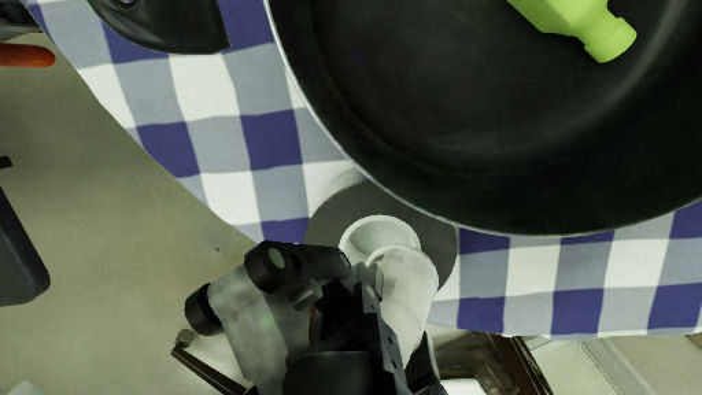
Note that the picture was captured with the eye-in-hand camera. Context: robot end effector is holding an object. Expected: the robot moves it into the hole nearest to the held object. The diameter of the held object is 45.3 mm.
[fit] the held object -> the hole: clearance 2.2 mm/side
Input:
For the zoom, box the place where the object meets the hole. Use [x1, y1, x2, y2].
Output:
[300, 180, 500, 380]
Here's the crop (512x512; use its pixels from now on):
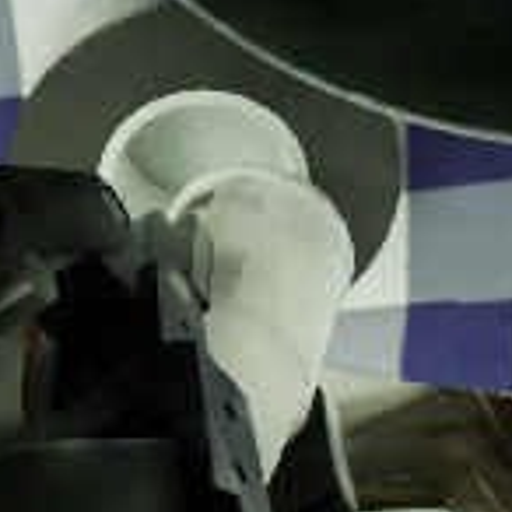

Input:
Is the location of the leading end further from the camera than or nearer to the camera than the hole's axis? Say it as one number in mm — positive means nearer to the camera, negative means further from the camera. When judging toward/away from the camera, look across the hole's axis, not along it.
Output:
-2.0

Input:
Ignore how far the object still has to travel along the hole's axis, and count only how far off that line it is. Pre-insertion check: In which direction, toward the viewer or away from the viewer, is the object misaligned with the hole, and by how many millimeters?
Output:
Away from the viewer, 2.0 mm

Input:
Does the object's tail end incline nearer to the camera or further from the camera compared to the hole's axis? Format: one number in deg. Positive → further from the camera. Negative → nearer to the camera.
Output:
-6

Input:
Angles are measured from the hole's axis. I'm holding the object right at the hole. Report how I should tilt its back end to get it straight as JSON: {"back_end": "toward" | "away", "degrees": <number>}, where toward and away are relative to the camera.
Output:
{"back_end": "away", "degrees": 6}

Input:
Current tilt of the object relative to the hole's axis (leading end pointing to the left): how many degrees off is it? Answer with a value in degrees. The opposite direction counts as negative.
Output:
-14

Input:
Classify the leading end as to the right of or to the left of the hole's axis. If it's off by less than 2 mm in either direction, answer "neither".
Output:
Right

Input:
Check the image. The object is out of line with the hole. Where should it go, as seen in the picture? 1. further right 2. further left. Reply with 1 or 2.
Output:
2
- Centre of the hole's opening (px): (202, 187)
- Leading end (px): (256, 249)
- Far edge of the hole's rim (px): (211, 264)
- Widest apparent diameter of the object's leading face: 193 px
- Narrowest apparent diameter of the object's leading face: 164 px
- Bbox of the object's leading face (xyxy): [165, 161, 353, 332]
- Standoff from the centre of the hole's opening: 28.2 mm
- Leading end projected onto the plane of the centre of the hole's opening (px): (247, 189)
